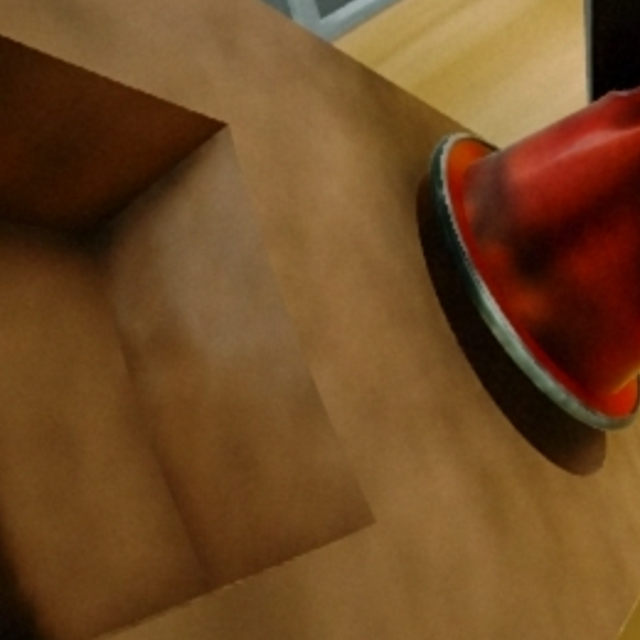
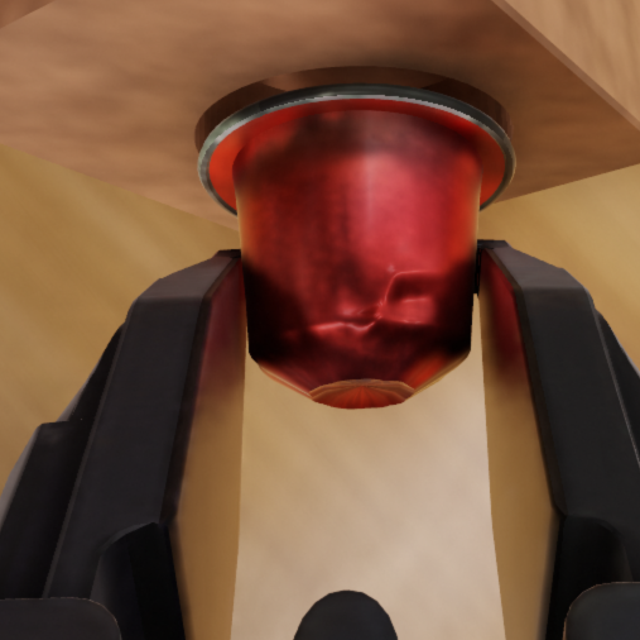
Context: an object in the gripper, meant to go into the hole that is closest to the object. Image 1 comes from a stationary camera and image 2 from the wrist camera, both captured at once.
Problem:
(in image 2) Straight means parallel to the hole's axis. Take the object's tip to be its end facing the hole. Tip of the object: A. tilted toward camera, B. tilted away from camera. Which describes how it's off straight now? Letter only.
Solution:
B

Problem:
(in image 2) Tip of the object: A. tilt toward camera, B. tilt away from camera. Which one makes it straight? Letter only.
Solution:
A

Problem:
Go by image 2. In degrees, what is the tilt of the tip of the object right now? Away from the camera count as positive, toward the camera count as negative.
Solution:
+6°

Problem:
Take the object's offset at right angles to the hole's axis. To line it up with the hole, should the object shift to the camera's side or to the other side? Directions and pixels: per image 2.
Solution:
the other side

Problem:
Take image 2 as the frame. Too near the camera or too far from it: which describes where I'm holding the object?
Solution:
Too near the camera.

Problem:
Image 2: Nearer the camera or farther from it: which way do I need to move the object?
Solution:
Farther from it.
